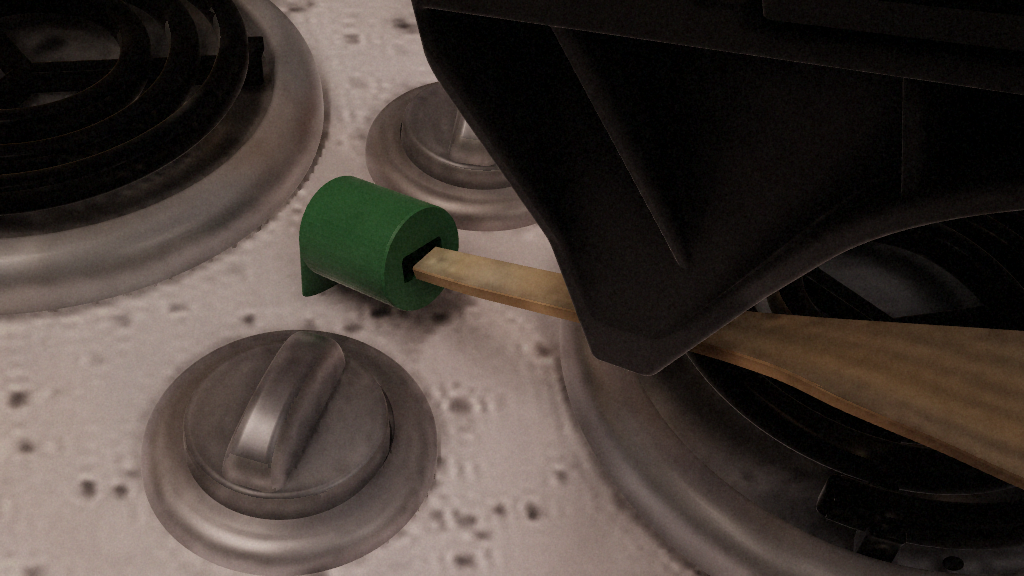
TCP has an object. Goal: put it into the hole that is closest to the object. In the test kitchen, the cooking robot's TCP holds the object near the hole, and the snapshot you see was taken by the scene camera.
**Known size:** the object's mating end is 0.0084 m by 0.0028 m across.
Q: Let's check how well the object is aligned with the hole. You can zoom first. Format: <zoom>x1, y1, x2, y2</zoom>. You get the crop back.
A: <zoom>380, 160, 550, 330</zoom>
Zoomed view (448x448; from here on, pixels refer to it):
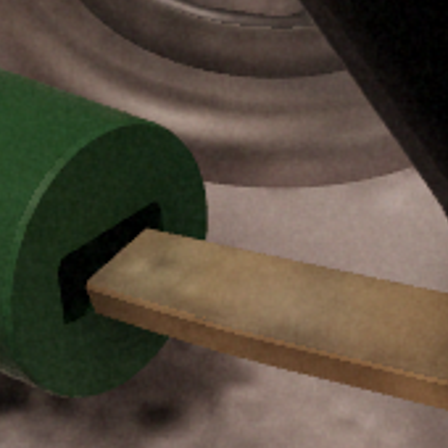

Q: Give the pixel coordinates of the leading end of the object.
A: [122, 269]

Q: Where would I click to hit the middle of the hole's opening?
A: [112, 262]

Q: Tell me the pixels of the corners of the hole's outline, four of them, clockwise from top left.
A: [56, 261], [160, 197], [166, 262], [64, 327]

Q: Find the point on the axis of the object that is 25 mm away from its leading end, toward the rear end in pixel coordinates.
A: [375, 329]

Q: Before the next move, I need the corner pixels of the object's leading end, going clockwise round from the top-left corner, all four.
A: [83, 284], [149, 225], [161, 254], [95, 313]

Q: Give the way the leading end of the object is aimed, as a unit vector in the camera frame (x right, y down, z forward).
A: [-0.75, -0.18, 0.64]

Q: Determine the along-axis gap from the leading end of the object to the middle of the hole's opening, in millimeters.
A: 1.4 mm

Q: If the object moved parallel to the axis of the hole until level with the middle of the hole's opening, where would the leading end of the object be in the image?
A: [109, 264]

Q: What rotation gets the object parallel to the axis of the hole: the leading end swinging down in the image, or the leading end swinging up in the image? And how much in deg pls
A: up, 5.8 deg

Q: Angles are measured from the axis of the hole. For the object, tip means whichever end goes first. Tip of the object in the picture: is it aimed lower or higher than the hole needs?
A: lower

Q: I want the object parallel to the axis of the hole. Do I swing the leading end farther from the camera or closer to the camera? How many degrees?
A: closer, 6.2 deg

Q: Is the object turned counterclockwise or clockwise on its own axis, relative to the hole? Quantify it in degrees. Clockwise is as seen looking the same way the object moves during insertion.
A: counterclockwise, 10.2 deg
